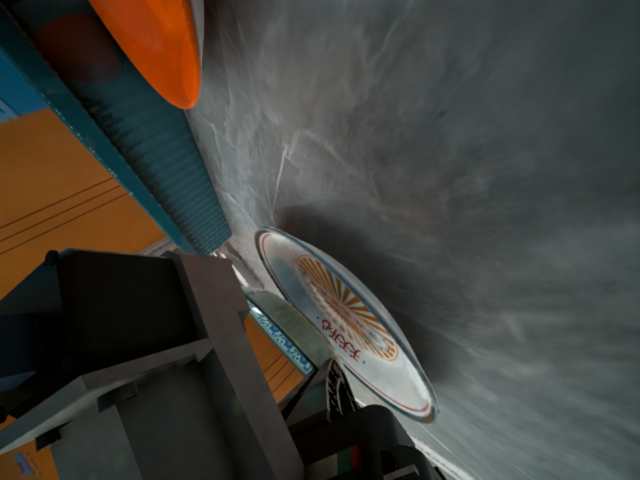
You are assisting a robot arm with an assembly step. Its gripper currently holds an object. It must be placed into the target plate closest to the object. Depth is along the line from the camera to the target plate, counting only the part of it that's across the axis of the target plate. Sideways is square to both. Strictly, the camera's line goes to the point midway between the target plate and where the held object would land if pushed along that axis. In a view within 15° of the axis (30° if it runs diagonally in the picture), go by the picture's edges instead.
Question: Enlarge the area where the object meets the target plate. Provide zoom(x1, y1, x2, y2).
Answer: zoom(220, 140, 560, 480)
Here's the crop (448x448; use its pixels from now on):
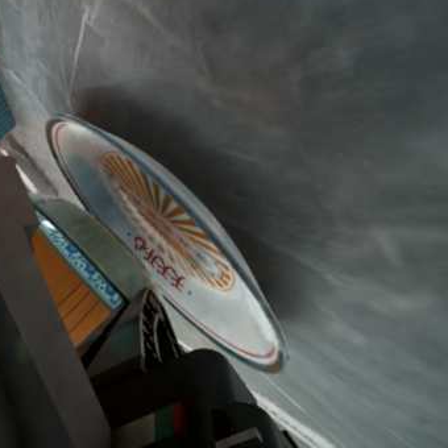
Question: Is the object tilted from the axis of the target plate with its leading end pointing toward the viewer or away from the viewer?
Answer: away
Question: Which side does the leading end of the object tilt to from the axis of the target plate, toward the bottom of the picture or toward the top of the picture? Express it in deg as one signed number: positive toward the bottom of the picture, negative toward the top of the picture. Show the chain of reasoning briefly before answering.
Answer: Leading end at (113, 248)
20 mm back along its center line: (92, 272)
If it were straight, that would be at (91, 270)
The difference has a component of 1.7 px toward the bottom of the picture
At about 1.58 px/mm, that's 1.7 / 1.58 = 1.1 mm
Its back end leans asin(1.1 / 20) = 3° that way, so its leading end points toward the top of the picture
=> -3
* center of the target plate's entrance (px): (139, 240)
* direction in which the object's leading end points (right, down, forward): [0.67, -0.60, 0.45]
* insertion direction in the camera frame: [0.71, -0.58, 0.40]
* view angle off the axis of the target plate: 78°
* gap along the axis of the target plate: 9.6 mm
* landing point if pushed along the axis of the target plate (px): (123, 238)
